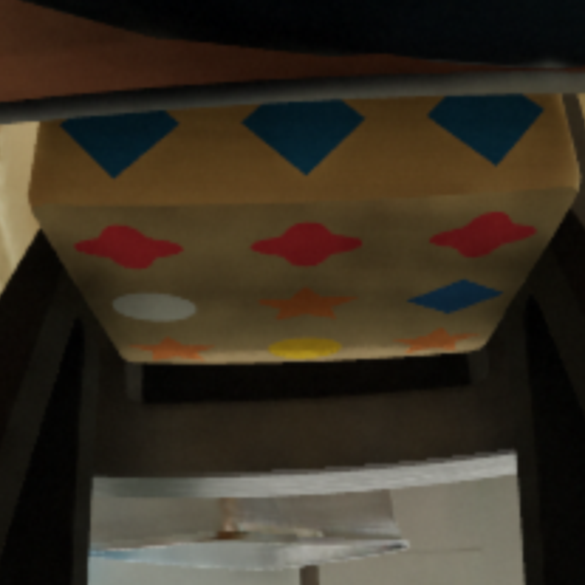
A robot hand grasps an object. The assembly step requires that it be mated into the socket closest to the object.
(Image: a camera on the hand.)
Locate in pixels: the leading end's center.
(298, 204)
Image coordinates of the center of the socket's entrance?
(299, 234)
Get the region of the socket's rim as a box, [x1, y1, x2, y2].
[124, 85, 491, 403]
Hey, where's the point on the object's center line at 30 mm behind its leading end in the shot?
(297, 106)
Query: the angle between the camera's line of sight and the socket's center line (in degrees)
24.2°
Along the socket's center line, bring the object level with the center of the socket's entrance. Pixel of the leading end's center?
(298, 218)
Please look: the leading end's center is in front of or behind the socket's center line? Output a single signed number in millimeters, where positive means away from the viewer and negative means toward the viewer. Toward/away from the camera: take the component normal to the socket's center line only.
3.1
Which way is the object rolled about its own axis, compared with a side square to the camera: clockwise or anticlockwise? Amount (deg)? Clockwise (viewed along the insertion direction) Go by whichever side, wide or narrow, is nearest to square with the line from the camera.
anticlockwise, 1.7°
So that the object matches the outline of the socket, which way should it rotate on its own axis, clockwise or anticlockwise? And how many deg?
anticlockwise, 1.2°
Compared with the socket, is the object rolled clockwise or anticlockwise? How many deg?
clockwise, 1.2°
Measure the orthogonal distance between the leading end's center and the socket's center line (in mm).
3.1 mm
